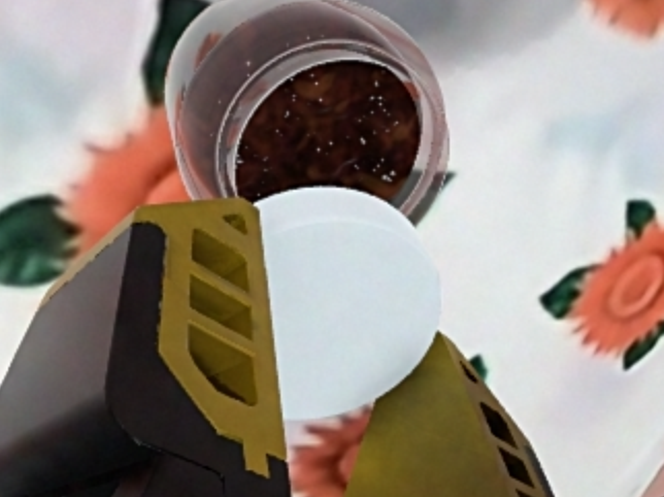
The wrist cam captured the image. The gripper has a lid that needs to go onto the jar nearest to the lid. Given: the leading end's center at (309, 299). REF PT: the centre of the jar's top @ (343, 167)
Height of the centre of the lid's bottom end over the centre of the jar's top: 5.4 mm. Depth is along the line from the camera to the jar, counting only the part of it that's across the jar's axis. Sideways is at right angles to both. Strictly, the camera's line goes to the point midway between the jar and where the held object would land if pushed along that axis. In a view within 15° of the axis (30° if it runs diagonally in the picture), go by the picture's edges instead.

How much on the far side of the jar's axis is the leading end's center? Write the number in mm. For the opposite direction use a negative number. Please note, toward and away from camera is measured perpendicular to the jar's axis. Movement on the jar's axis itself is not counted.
20
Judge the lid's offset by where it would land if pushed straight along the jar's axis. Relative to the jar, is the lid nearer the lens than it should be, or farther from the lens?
Farther
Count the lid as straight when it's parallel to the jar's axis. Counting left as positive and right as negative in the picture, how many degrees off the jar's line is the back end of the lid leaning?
6°
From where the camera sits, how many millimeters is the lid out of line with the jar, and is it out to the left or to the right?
22 mm, to the left
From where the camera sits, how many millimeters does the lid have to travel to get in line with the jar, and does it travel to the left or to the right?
22 mm, to the right
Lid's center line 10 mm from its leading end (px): (319, 327)
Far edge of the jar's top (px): (393, 250)
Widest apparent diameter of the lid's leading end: 251 px
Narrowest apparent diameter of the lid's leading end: 195 px
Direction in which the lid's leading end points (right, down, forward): [-0.20, -0.63, 0.75]
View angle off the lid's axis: 39°
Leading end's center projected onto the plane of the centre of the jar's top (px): (303, 286)
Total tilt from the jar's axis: 6°
